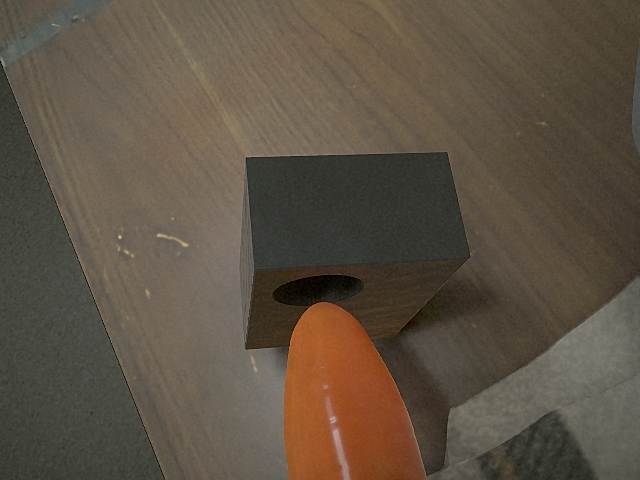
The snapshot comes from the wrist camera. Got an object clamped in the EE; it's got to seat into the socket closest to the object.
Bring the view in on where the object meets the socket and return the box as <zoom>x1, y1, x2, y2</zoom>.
<zoom>120, 170, 430, 480</zoom>
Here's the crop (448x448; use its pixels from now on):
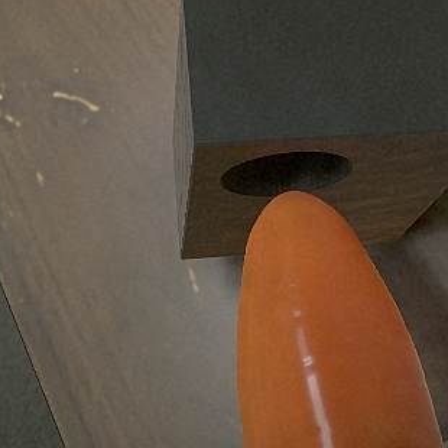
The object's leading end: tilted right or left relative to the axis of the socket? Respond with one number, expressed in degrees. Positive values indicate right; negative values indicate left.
-5
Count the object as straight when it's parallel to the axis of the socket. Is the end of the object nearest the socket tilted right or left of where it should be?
left
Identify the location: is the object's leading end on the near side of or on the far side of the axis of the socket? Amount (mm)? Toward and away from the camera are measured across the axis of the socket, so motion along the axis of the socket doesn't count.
Near side, 4.8 mm
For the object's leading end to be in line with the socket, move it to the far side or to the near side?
Far side
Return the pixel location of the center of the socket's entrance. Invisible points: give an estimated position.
[286, 175]
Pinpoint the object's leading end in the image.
[288, 193]
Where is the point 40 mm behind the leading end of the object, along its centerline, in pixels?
[328, 377]
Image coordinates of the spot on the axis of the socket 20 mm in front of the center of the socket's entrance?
[296, 261]
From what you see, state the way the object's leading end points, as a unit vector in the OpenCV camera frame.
[-0.20, -0.90, 0.39]
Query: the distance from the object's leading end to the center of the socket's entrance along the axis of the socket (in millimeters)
5.7 mm
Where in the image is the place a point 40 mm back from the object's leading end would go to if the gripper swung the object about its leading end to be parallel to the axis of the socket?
[310, 380]
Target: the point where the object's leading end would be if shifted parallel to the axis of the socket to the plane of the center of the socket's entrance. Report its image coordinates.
[285, 168]
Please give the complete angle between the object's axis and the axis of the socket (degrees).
5°
